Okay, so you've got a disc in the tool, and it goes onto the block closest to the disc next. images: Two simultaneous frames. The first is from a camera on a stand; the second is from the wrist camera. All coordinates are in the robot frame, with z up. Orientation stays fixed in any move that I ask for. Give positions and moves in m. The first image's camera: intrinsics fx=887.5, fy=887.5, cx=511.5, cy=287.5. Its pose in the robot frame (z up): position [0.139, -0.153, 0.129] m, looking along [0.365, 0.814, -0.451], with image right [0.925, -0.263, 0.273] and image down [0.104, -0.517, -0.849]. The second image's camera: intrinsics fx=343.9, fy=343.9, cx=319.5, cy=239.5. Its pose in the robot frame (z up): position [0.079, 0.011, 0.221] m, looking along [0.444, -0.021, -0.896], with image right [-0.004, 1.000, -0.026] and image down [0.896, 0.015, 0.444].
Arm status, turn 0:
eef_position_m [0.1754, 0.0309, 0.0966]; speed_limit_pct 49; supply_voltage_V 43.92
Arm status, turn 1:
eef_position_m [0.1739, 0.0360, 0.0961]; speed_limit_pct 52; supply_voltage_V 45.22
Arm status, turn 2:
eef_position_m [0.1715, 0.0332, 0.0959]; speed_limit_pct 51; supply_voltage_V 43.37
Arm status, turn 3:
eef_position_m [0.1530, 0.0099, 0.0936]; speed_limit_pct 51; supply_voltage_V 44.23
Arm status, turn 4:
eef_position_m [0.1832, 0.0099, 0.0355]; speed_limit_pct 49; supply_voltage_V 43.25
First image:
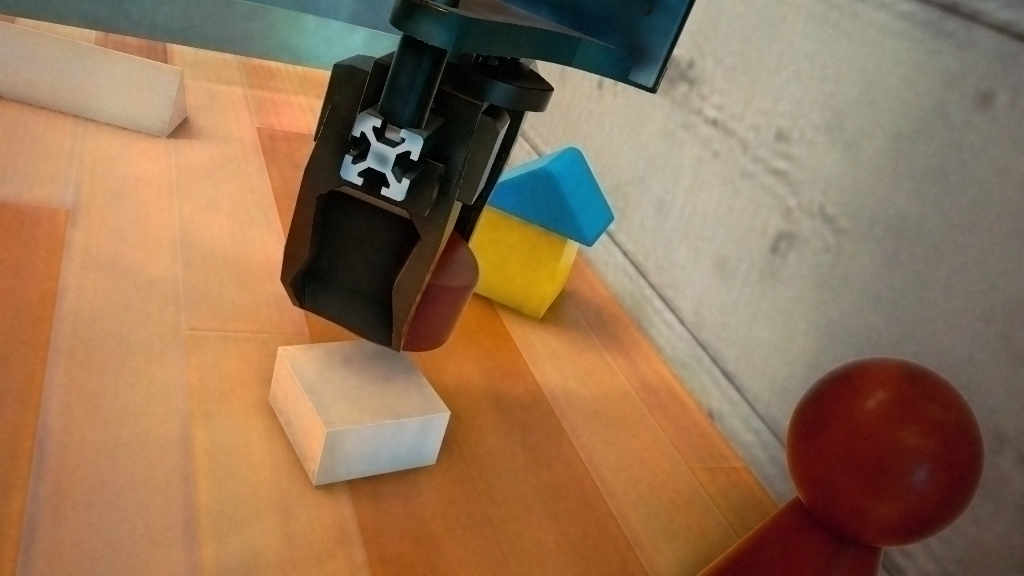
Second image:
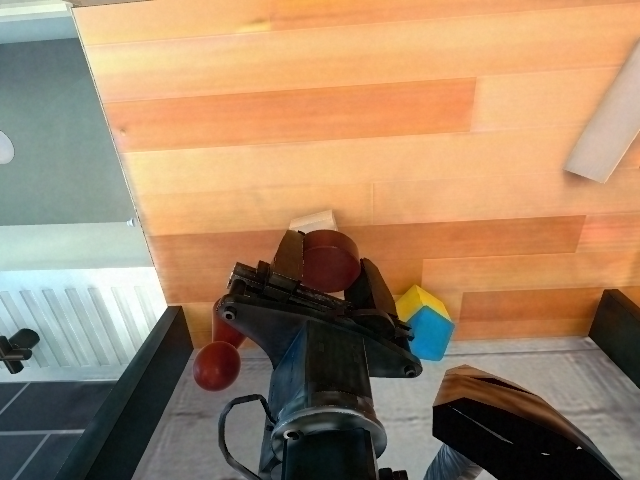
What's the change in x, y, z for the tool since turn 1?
[0.0093, -0.0261, -0.0606]
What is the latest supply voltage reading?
43.25 V
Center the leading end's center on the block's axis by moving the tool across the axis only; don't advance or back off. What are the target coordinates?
[0.1851, 0.0033, 0.0355]
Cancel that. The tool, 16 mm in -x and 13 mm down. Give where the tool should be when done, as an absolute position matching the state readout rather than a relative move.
[0.1672, 0.0099, 0.0225]
